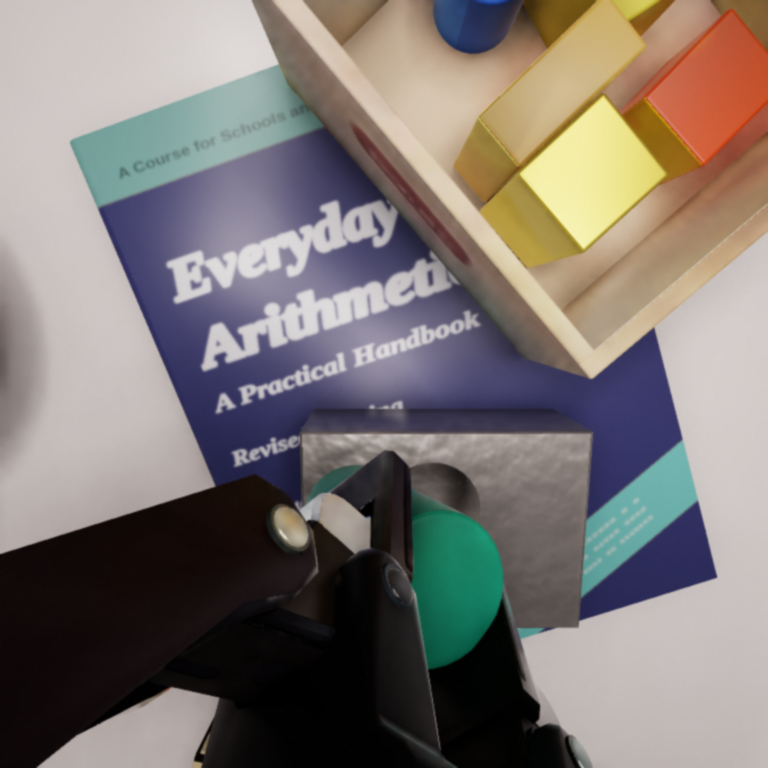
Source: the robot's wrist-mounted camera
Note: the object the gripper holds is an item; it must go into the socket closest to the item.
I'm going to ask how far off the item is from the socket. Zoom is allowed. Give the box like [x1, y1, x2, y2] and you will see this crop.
[110, 320, 510, 720]
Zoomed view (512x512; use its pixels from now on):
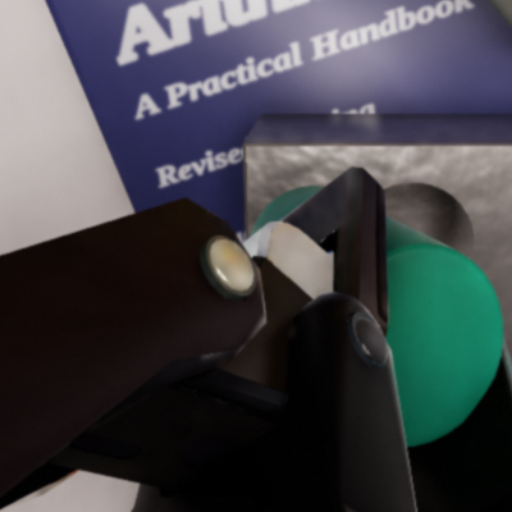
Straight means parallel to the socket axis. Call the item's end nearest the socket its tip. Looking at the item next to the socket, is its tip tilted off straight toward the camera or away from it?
Its tip is tilted off away from the camera.
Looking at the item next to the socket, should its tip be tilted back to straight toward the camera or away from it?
Its tip should be tilted back toward the camera.
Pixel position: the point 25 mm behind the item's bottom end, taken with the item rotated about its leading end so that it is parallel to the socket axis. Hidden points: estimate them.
[302, 300]
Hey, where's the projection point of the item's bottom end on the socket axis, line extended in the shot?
[414, 255]
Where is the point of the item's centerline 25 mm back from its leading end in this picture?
[342, 277]
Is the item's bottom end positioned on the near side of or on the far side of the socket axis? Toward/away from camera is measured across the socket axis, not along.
near side
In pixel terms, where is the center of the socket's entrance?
[411, 242]
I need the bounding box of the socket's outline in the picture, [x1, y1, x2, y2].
[348, 182, 474, 301]
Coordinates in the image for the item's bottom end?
[308, 247]
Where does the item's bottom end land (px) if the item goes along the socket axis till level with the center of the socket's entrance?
[310, 235]
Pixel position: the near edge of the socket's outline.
[407, 182]
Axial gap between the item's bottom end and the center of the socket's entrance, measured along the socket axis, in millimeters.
7.0 mm
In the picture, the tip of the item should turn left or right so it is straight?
right
